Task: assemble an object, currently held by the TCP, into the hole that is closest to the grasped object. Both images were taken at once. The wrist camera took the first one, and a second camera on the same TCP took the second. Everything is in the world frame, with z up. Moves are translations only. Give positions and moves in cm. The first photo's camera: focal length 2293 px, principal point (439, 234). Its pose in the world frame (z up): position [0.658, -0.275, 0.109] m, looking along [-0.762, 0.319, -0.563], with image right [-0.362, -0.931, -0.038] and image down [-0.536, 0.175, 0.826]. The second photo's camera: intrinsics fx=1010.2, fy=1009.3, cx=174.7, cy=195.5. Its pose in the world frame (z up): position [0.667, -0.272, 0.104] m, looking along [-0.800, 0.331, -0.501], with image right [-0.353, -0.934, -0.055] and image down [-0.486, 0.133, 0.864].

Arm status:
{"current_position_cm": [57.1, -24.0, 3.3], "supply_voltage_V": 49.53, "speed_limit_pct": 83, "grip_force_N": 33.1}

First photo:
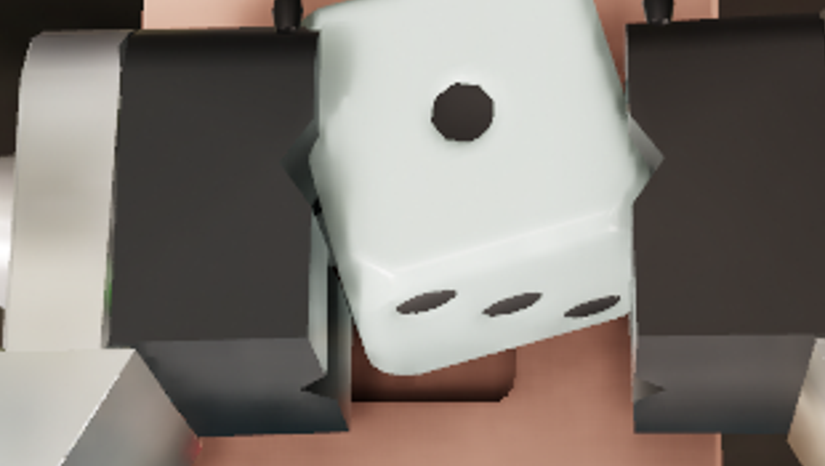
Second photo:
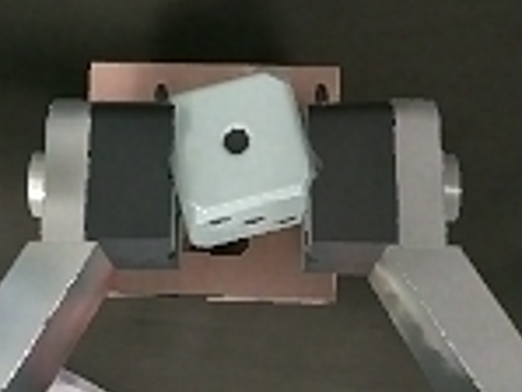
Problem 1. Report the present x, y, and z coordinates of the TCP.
[57.1, -24.0, 3.3]
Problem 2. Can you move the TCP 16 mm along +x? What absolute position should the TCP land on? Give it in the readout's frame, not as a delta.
[58.7, -24.0, 3.3]
